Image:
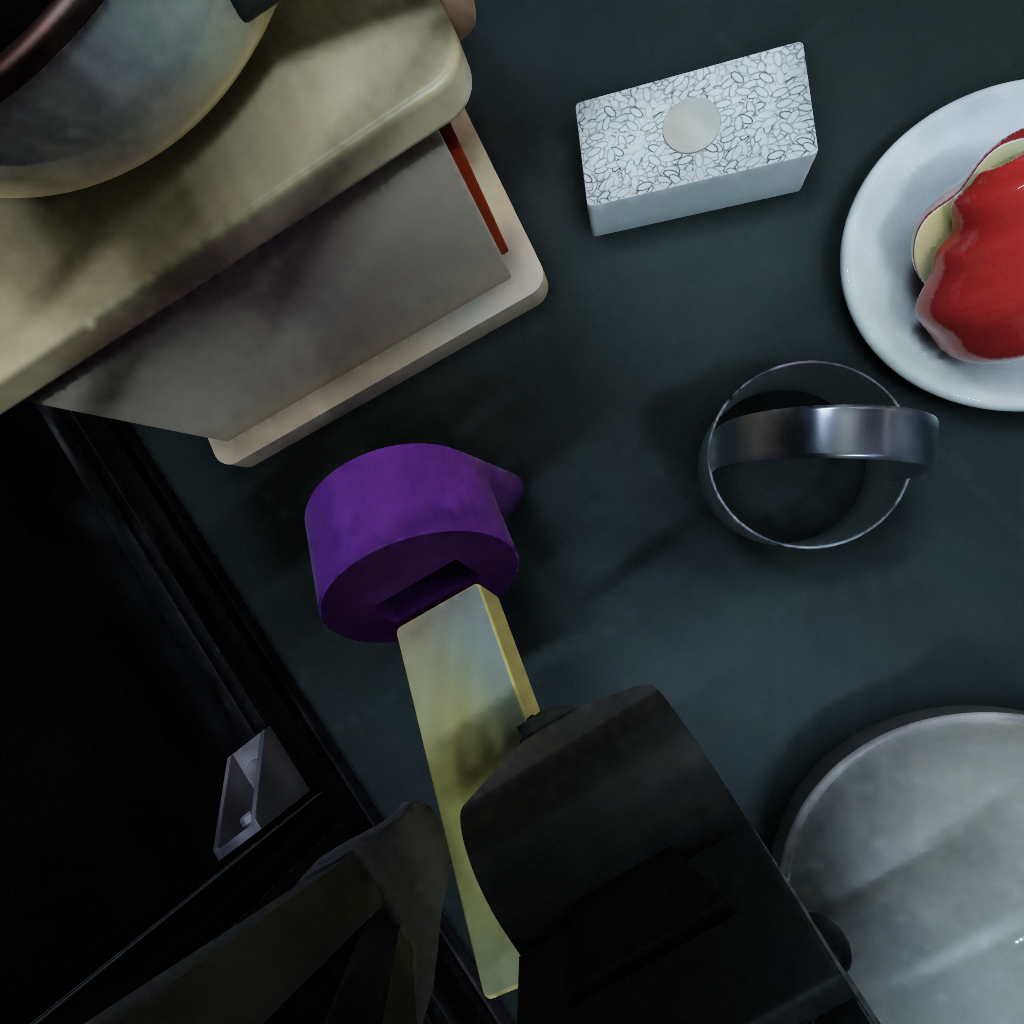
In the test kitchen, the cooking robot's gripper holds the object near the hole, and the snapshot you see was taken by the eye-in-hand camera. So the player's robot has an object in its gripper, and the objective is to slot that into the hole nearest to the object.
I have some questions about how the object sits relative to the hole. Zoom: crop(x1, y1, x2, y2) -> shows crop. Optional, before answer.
crop(300, 530, 640, 870)
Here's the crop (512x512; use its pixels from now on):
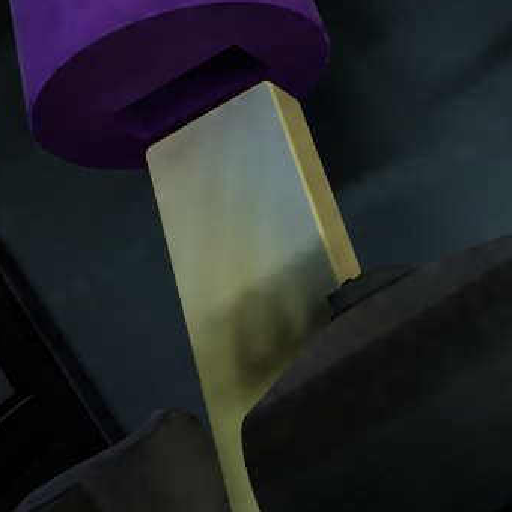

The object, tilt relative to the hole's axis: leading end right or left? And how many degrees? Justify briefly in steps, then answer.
Leading end at (221, 122)
30 mm back along its center line: (272, 291)
If it were straight, that would be at (272, 292)
The difference has a component of 0.6 px right
At about 6.68 px/mm, that's 0.6 / 6.68 = 0.1 mm
Its rear end leans asin(0.1 / 30) = 0° that way
Answer: 0°

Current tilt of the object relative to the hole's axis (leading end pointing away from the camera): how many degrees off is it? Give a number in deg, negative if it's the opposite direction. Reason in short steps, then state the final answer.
If it were straight, the object would be seen about 63° from end-on
It's seen about 63° from end-on
Its rear end leans 63 - 63 = 0°
Answer: 0

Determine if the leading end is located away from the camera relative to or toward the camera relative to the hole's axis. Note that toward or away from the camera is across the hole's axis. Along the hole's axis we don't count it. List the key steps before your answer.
Leading end at (221, 122), hole at (187, 94)
Gap along the axis ≈ 5.3 mm
Pushed straight in, it lands at (213, 96)
Its miss has a component of 9.3 px away from the camera
Scale that way ≈ 2.82 px/mm
Offset = 9.3 / 2.82 = 3.3 mm
Answer: Away

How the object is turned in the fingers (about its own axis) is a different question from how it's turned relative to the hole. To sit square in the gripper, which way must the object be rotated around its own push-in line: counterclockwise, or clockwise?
It must be rotated clockwise, by 5 degrees.

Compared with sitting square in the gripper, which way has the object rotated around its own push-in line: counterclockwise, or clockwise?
It has rotated counterclockwise, by 5 degrees.

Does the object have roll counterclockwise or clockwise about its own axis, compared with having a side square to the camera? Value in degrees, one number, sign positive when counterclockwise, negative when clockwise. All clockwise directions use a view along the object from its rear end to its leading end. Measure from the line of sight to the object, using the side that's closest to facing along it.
+24

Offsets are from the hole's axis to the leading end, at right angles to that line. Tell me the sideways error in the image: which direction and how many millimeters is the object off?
Right, 4.2 mm

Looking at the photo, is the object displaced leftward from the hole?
No

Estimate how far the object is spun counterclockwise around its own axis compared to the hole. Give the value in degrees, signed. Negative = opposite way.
0

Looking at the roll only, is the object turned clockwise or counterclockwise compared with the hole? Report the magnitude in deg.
0°

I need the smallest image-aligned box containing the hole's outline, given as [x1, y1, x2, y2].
[100, 43, 270, 140]

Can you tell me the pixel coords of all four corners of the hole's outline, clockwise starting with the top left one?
(100, 120), (235, 43), (270, 68), (144, 140)

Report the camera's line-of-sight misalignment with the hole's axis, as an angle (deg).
61°
